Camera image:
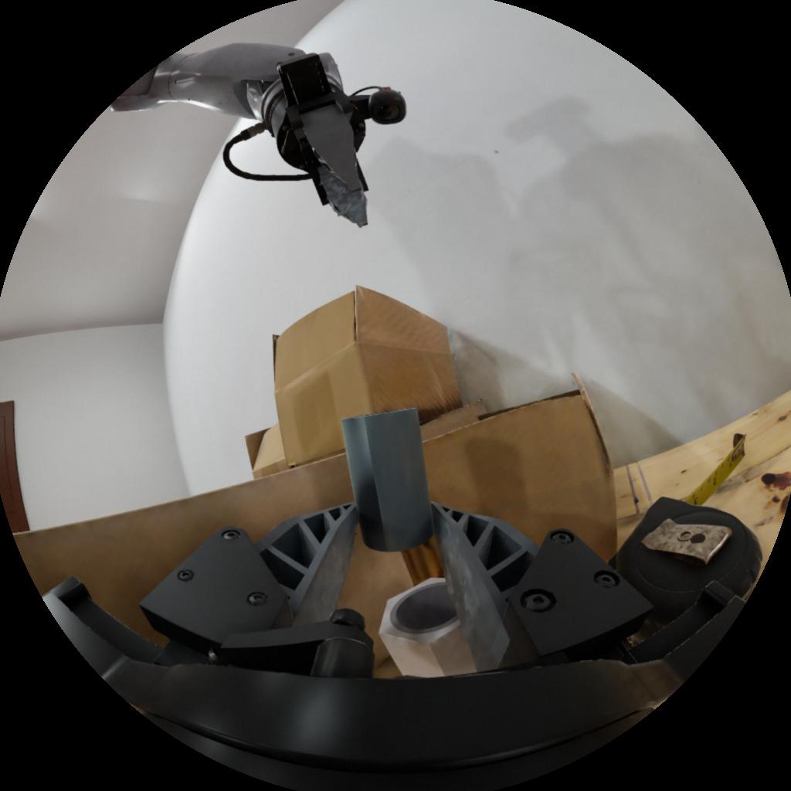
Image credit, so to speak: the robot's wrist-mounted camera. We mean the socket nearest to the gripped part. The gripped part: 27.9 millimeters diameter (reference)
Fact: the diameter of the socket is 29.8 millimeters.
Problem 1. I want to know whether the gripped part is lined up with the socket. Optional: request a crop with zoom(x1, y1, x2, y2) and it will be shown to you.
zoom(230, 410, 530, 710)
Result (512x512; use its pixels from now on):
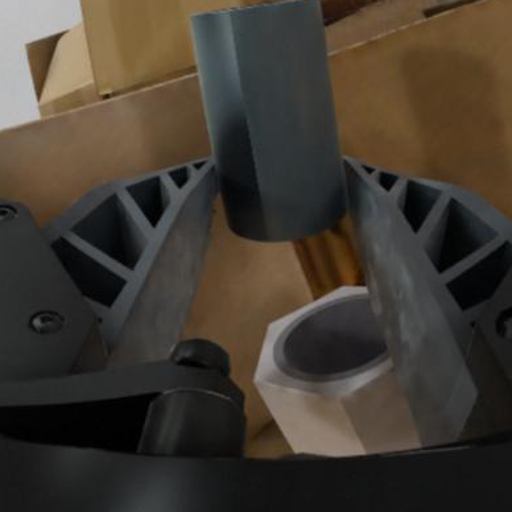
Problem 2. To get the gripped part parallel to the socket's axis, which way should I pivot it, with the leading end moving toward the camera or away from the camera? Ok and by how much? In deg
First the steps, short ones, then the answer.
If it were straight, the gripped part would be seen about 70° from end-on
It's seen about 64° from end-on
Its back end leans 70 - 64 = 6° toward the camera, so its leading end points away from the camera
Answer: toward, 6°
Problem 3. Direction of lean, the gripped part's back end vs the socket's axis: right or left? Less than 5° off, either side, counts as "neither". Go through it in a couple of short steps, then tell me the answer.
Leading end at (287, 212)
30 mm back along its center line: (267, 88)
If it were straight, that would be at (243, 92)
The difference has a component of 23.6 px right
At about 4.58 px/mm, that's 23.6 / 4.58 = 5.2 mm
Its back end leans asin(5.2 / 30) = 10° that way, so its leading end points left
Answer: right
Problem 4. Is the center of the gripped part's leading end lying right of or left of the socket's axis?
left
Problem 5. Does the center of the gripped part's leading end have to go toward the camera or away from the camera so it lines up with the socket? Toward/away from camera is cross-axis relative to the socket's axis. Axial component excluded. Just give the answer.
toward
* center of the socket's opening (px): (341, 334)
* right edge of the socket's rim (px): (399, 310)
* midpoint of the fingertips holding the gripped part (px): (283, 163)
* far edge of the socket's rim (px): (330, 306)
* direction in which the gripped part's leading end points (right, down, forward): [0.15, 0.99, -0.04]
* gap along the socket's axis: 35.0 mm
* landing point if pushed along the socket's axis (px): (333, 327)
